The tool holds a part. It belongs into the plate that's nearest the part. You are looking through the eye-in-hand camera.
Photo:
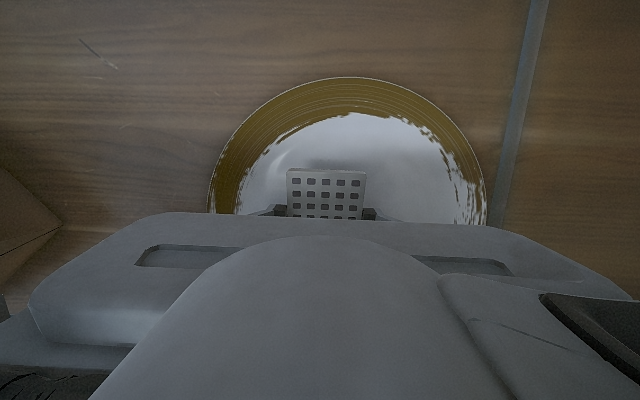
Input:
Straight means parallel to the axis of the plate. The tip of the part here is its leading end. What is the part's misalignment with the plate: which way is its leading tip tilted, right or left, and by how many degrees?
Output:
Right, 3 degrees
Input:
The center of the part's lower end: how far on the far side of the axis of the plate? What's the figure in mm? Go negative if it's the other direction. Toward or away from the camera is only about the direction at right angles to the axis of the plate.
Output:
-22.1
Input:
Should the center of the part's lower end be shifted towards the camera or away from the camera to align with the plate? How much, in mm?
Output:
Away, 22.1 mm
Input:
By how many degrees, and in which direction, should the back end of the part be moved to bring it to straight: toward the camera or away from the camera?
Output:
13°, toward the camera
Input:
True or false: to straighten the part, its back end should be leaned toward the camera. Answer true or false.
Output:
true
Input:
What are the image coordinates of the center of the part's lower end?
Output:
[324, 216]
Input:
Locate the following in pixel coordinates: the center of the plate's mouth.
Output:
[344, 228]
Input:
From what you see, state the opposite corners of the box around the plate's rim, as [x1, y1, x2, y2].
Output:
[209, 80, 483, 343]
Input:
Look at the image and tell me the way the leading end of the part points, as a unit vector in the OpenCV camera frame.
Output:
[0.03, -0.43, 0.90]
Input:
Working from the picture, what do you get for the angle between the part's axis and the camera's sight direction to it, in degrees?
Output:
29 degrees
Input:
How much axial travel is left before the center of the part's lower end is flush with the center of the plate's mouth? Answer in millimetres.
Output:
Unclear at this size: roughly 10 to 32 mm. A closer look would settle it.
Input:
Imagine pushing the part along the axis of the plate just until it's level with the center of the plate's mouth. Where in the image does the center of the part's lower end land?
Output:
[324, 209]
